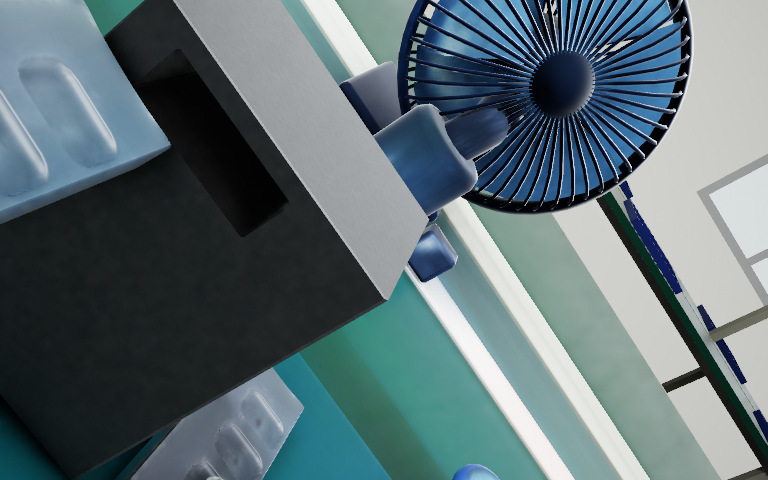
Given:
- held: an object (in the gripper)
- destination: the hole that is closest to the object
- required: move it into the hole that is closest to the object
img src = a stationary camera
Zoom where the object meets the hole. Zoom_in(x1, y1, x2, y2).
zoom_in(0, 0, 410, 410)
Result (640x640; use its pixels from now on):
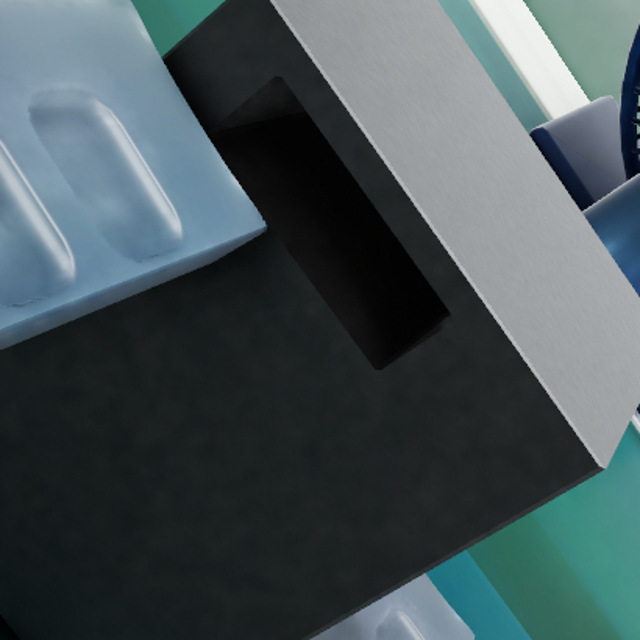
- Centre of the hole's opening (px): [330, 228]
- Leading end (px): [170, 130]
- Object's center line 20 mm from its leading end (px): [74, 148]
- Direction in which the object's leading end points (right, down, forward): [0.17, -0.30, 0.94]
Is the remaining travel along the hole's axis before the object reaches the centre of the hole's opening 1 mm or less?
Yes
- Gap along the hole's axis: 1 mm
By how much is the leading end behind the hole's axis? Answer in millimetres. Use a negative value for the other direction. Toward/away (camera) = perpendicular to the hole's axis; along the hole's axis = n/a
16
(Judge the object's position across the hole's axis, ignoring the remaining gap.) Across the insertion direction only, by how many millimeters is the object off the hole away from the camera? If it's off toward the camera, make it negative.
+16 mm
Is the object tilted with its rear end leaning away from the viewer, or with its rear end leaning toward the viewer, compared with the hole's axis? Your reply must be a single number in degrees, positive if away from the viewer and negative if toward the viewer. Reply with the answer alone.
-2
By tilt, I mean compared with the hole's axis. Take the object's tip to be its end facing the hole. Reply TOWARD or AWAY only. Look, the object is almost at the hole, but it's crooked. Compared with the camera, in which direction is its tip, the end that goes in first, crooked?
AWAY
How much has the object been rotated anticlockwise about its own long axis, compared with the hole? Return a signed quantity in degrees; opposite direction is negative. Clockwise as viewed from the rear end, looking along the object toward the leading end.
-6
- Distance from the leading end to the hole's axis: 24 mm
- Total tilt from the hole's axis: 2°
